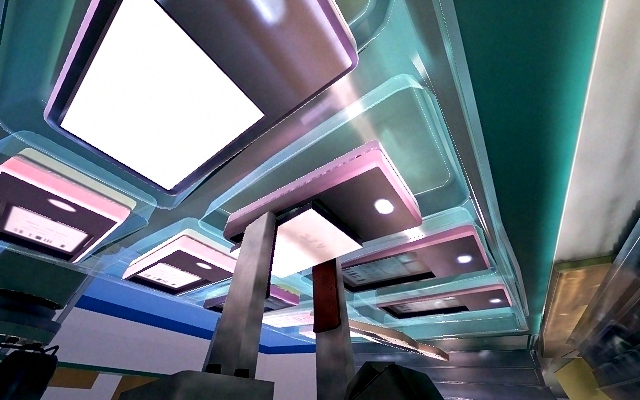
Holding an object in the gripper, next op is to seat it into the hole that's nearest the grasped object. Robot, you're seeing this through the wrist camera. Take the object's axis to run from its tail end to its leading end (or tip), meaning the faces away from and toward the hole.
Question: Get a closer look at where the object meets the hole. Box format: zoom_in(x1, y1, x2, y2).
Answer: zoom_in(180, 100, 440, 360)
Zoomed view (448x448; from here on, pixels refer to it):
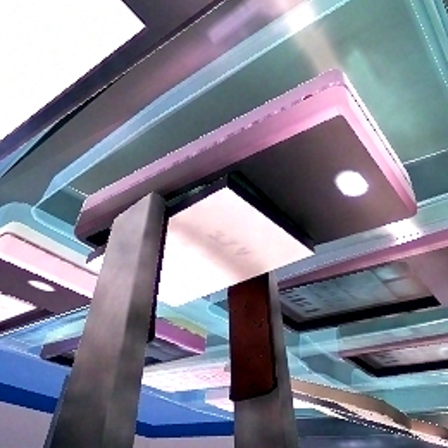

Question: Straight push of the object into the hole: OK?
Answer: Not yet. Roll the object 5.1 deg clockwise, as seen from its tail end. Then push it straight in.
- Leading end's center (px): x=196, y=247
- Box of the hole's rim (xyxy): [82, 167, 316, 286]
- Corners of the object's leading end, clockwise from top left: x=88, y=253, x=227, y=173, x=314, y=241, x=176, y=296
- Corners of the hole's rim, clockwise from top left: x=82, y=238, x=239, y=167, x=316, y=241, x=168, y=286
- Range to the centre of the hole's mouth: 14.0 cm
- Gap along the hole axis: 3.3 mm
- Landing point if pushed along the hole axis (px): x=197, y=239
